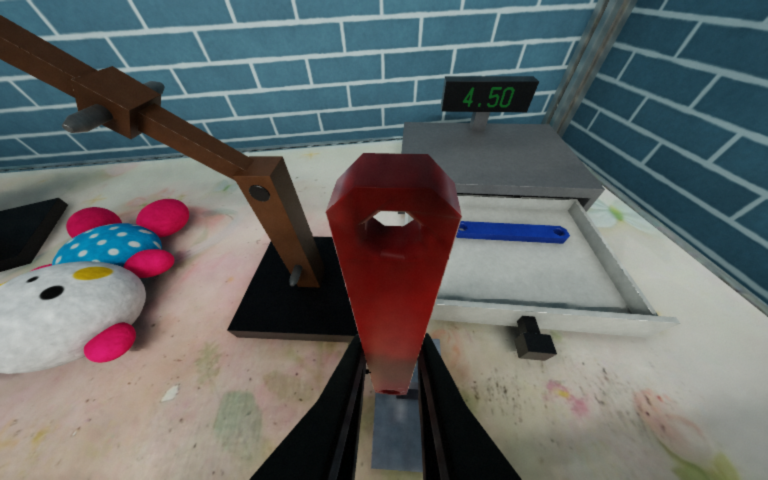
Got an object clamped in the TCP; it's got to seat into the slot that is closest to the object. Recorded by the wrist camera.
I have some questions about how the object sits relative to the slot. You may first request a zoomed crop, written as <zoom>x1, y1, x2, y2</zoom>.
<zoom>320, 290, 470, 440</zoom>
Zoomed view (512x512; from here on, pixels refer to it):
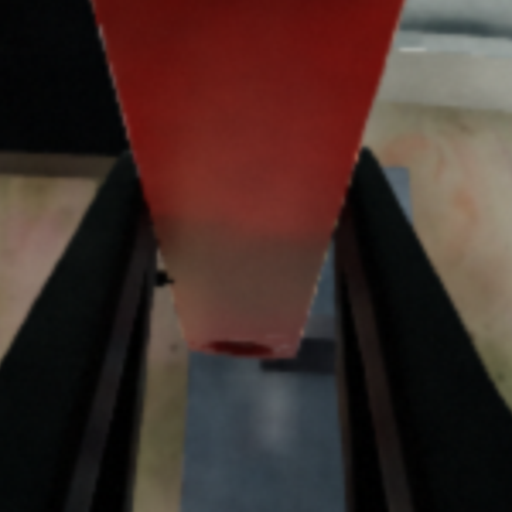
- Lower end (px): (241, 329)
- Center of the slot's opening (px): (313, 343)
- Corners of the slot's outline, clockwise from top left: (261, 311), (365, 317), (368, 376), (260, 370)
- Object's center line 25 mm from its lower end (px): (242, 300)
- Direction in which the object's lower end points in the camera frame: [0.02, 0.67, 0.75]
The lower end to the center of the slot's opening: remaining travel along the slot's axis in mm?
Hard to tell from nearly end-on: probably 5 to 24 mm. A side view would settle it.
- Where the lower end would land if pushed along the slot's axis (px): (241, 338)
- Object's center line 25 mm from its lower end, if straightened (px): (241, 301)
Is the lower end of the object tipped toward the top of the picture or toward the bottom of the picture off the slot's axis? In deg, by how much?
0 deg
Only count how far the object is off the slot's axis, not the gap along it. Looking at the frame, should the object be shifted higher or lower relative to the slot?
Lower
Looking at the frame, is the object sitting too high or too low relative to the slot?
Too high
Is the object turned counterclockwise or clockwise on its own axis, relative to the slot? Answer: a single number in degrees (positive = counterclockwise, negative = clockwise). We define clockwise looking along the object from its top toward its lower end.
-1
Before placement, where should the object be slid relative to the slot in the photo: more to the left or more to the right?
It should be slid more to the right.
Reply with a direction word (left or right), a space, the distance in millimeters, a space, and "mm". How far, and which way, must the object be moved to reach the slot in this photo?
right 14.1 mm
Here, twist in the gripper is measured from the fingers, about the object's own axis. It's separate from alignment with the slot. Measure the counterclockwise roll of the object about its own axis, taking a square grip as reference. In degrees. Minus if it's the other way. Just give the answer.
-1
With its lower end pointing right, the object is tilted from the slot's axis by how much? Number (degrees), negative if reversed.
0
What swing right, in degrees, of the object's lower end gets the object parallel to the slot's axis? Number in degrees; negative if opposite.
0
